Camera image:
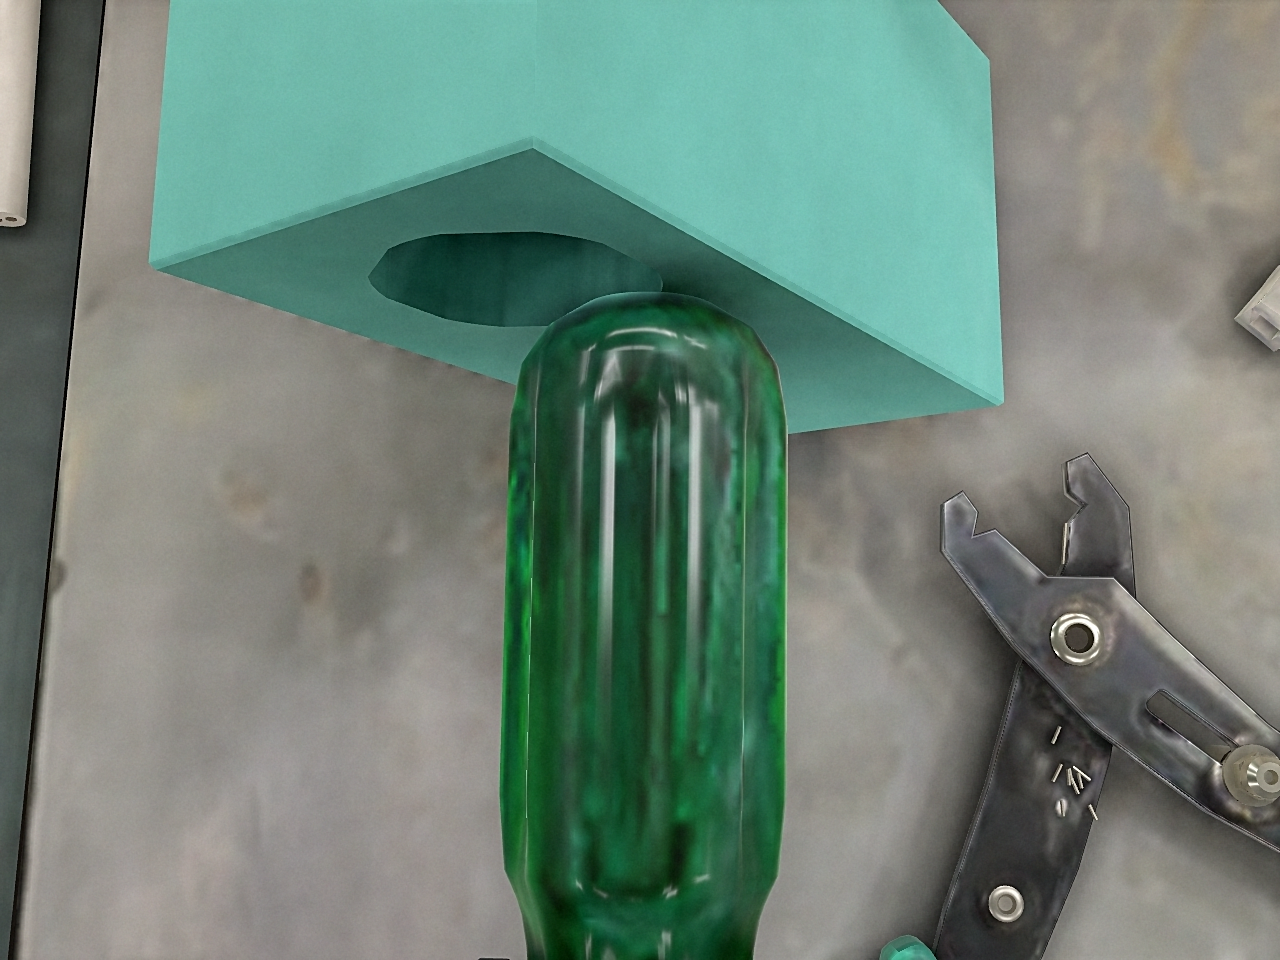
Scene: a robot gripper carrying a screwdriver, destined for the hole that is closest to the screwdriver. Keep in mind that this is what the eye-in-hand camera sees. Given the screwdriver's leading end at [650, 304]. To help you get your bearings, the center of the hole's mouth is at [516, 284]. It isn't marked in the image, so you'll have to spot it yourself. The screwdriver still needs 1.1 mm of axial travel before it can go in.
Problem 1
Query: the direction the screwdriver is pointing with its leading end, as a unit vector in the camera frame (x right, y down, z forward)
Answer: [0.01, -0.99, 0.17]

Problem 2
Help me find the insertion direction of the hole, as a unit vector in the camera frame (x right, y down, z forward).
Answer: [0.01, -0.98, 0.18]

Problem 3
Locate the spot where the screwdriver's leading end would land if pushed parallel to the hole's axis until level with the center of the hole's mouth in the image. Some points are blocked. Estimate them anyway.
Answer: [650, 292]

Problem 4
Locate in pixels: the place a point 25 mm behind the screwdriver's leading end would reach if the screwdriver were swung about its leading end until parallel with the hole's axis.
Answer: [648, 587]

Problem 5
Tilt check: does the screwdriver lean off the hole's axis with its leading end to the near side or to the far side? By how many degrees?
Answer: 1° to the near side

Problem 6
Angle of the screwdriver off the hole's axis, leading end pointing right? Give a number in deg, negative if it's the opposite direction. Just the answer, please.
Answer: 0

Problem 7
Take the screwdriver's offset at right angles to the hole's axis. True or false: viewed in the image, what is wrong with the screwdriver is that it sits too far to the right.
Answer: True

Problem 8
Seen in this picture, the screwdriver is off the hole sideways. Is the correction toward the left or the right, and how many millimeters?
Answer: Toward the left, 11.7 mm

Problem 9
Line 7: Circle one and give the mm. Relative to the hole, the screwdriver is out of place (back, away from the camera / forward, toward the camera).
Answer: Back, away from the camera, 1.2 mm
